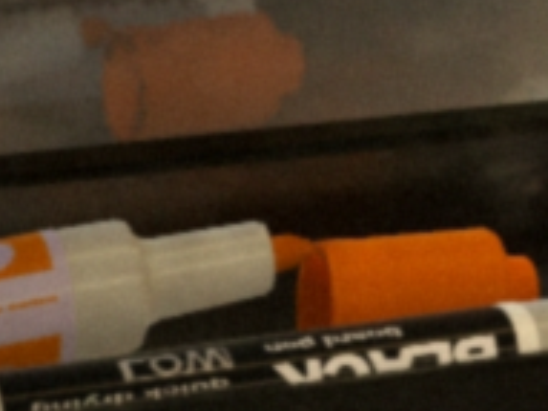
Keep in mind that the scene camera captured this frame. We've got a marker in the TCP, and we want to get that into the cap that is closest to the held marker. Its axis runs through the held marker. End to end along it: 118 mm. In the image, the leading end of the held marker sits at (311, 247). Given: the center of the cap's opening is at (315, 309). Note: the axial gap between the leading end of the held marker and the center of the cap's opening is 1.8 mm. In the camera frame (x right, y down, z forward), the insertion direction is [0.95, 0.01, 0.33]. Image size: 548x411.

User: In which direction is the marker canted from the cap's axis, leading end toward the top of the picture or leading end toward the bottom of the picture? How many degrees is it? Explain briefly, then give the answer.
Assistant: Leading end at (311, 247)
30 mm back along its center line: (88, 279)
If it were straight, that would be at (87, 252)
The difference has a component of 26.6 px toward the bottom of the picture
At about 7.89 px/mm, that's 26.6 / 7.89 = 3.4 mm
Its rear end leans asin(3.4 / 30) = 7° that way, so its leading end points toward the top of the picture
=> up, 7 degrees
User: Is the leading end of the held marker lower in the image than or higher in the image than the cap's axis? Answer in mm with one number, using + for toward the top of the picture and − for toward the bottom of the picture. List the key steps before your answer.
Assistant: Leading end at (311, 247), cap at (315, 309)
Gap along the axis ≈ 1.8 mm
Pushed straight in, it lands at (324, 247)
Its miss has a component of 62.0 px toward the top of the picture
Scale that way ≈ 7.67 px/mm
Offset = 62.0 / 7.67 = 8.1 mm
=> 8.1
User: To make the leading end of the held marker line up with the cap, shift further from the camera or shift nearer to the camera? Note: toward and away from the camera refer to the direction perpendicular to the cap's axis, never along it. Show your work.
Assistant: Leading end at (311, 247), cap at (315, 309)
Gap along the axis ≈ 1.8 mm
Pushed straight in, it lands at (324, 247)
Its miss has a component of 10.6 px nearer to the camera
Scale that way ≈ 2.26 px/mm
Offset = 10.6 / 2.26 = 4.7 mm
=> further
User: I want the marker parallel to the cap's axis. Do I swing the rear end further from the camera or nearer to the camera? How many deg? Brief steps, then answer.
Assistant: Leading end at (311, 247)
30 mm back along its center line: (88, 279)
If it were straight, that would be at (87, 252)
The difference has a component of 1.0 px further from the camera
At about 1.8 px/mm, that's 1.0 / 1.8 = 0.6 mm
Its rear end leans asin(0.6 / 30) = 1° that way, so its leading end points nearer to the camera
=> nearer, 1 degree
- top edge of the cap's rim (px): (314, 256)
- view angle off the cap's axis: 73 degrees
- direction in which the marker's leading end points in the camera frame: [0.94, -0.10, 0.32]
